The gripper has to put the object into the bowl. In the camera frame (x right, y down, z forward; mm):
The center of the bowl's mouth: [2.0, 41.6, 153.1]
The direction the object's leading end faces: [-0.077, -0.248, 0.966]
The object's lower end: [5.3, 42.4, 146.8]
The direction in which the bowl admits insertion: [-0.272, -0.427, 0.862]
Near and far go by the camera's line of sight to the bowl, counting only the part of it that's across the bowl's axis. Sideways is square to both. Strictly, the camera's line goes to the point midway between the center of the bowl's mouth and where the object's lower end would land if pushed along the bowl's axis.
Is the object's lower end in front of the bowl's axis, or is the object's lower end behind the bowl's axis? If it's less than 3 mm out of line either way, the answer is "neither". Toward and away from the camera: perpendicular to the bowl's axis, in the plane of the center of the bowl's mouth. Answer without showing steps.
neither
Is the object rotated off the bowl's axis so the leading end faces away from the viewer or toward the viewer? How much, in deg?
15 deg away
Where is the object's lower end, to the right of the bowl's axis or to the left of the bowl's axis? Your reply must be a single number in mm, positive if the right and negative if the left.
2
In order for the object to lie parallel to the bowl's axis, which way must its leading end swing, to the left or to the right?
left
